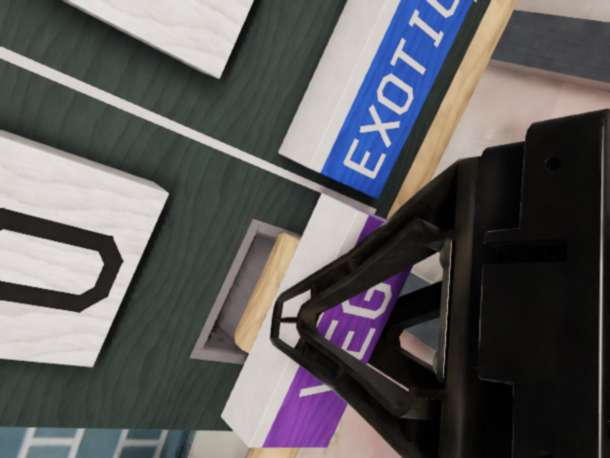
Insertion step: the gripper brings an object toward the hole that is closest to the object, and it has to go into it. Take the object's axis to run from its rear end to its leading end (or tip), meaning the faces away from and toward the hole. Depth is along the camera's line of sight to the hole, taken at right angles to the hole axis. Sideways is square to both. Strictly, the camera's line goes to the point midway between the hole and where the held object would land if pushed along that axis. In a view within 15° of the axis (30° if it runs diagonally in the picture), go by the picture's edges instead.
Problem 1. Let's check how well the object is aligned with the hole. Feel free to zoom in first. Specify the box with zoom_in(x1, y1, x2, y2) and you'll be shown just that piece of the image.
zoom_in(150, 160, 380, 390)
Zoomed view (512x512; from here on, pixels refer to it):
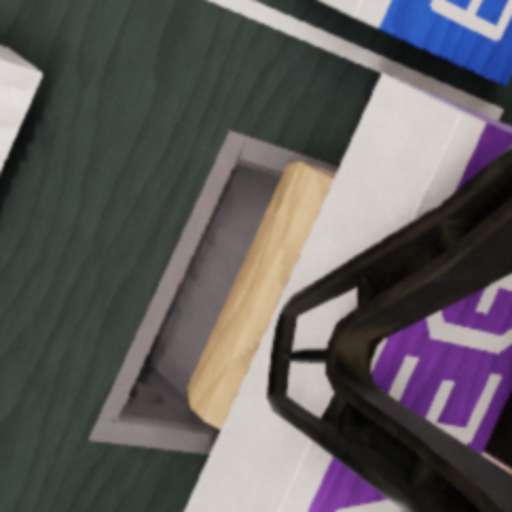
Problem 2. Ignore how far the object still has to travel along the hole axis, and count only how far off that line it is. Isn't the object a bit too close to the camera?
No
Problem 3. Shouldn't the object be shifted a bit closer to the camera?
Yes
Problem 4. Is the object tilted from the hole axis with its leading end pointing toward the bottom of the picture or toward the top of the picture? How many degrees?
down, 0.6 degrees
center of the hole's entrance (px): [229, 302]
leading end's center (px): [273, 285]
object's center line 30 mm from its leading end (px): [397, 377]
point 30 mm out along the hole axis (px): [349, 400]
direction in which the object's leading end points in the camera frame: [-0.60, -0.35, 0.72]
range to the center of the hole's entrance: 21.2 cm
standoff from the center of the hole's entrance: 2.2 mm
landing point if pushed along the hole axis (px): [265, 278]
